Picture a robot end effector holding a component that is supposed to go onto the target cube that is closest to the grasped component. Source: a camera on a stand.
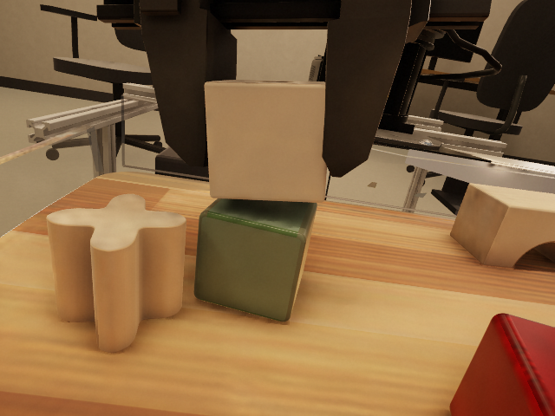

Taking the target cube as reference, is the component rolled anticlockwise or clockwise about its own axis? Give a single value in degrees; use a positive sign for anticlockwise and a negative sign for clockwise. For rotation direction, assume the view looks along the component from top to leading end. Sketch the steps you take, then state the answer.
Across its leading end, its midline runs from [221, 182] to [322, 186]
Matched to the target cube, that would run from [223, 180] to [322, 189]
So it's rolled about 8° anticlockwise
=> 8
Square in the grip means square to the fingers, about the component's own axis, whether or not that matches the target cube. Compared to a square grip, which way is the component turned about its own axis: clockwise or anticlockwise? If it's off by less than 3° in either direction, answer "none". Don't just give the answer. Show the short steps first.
Across its leading end, its midline runs from [221, 182] to [322, 186]
Square in the fingers, that would run from [223, 181] to [322, 188]
So it's rolled about 7° anticlockwise
=> anticlockwise
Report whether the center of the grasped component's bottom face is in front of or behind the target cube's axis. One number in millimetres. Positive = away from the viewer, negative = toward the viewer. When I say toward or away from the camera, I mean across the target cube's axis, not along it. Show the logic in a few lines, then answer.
Leading end at [271, 184], target cube at [265, 203]
Gap along the axis ≈ 5.1 mm
Pushed straight on, it lands at [269, 200]
Its miss has a component of 3.9 px away from the viewer
Scale that way ≈ 1.22 px/mm
Offset = 3.9 / 1.22 = 3.2 mm
=> 3.2
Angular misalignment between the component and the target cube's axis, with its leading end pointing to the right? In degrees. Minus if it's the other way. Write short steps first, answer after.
Leading end at [271, 184]
20 mm back along its center line: [272, 116]
If it were straight, that would be at [281, 117]
The difference has a component of 9.4 px to the left
At about 3.59 px/mm, that's 9.4 / 3.59 = 2.6 mm
Its top leans asin(2.6 / 20) = 7° that way, so its leading end points to the right
=> 7
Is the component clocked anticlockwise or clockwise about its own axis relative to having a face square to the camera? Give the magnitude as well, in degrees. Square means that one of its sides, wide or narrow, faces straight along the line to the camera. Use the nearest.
clockwise, 5°
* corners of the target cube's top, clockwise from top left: [198, 210], [234, 180], [318, 198], [306, 235]
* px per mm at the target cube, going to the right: 3.4
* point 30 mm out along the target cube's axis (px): [280, 99]
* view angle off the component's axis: 73°
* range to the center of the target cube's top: 10.3 cm
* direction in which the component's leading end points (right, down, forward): [-0.02, 0.93, 0.36]
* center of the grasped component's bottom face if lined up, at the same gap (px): [267, 187]
